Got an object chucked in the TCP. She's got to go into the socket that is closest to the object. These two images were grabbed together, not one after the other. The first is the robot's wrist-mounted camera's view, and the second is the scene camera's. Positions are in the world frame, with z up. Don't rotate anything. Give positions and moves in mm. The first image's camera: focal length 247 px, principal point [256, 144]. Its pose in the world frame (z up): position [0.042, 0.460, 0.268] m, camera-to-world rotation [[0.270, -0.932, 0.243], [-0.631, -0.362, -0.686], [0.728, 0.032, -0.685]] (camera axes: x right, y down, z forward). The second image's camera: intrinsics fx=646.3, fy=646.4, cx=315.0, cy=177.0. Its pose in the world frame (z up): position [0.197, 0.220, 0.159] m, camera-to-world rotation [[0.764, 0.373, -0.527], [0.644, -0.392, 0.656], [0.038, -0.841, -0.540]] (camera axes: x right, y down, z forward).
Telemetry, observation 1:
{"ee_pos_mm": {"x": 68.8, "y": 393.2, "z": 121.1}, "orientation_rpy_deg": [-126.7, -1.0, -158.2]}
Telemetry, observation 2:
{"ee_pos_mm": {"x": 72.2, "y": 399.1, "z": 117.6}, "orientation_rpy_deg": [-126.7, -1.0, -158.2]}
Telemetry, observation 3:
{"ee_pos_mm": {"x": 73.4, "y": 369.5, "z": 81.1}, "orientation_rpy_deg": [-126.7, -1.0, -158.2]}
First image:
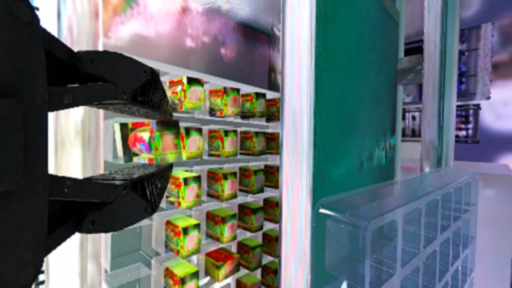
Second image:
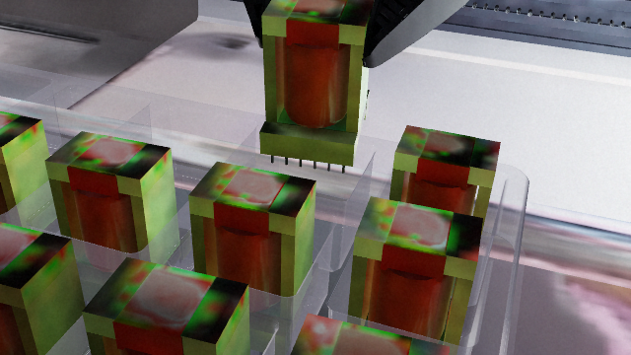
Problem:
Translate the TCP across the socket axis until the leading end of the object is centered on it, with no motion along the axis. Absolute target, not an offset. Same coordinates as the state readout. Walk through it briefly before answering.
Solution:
Now at {"x": 73.4, "y": 369.5, "z": 81.1}
Move by {"x": 1.1, "y": -4.4, "z": 0.0}
x: 73.4 + 1.1 = 74.5
y: 369.5 - 4.4 = 365.1
z: 81.1 + 0.0 = 81.1
Answer: {"x": 74.5, "y": 365.1, "z": 81.1}
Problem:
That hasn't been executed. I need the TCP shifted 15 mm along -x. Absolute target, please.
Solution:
{"x": 58.4, "y": 369.5, "z": 81.1}
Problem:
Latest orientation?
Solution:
[-126.7, -1.0, -158.2]
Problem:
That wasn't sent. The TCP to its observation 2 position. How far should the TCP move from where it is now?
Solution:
{"x": -1.2, "y": 29.6, "z": 36.5}
